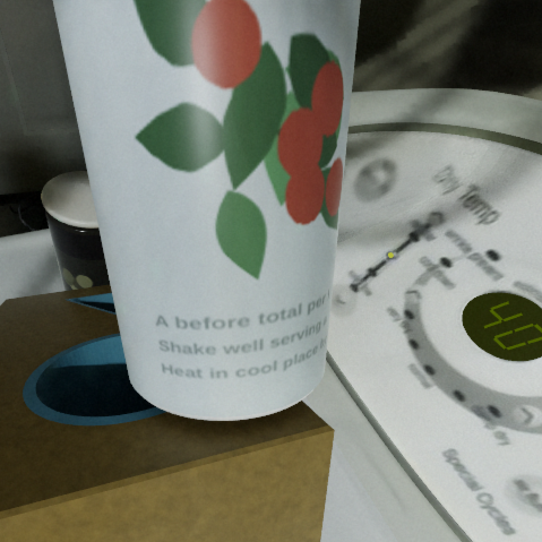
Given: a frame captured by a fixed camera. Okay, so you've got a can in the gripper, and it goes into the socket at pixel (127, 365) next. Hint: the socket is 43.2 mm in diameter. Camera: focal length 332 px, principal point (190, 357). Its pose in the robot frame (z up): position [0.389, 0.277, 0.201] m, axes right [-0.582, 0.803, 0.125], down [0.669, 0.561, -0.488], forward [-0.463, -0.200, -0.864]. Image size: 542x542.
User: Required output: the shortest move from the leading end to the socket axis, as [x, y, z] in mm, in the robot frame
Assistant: [8.0, -21.6, -9.6]
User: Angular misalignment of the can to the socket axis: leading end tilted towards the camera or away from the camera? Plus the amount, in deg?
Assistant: 1 degree away
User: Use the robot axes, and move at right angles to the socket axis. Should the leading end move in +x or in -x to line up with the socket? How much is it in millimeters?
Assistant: 8 mm +x
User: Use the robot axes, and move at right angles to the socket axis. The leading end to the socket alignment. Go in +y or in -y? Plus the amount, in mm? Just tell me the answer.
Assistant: 22 mm -y
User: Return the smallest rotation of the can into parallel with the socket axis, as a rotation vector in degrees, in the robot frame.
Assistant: [1, 0, 0]
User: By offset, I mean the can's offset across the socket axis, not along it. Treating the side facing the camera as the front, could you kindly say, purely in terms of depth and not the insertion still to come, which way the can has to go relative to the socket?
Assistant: Toward the back
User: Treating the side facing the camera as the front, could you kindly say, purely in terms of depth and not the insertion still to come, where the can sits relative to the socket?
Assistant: In front of it
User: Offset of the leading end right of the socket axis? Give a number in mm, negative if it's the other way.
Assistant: 22
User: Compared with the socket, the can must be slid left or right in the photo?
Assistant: Left
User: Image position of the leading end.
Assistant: (223, 367)
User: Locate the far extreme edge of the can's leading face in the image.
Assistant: (209, 334)
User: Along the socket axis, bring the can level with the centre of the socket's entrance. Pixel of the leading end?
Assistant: (223, 375)
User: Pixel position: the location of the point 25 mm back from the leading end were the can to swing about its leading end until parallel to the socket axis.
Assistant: (218, 250)
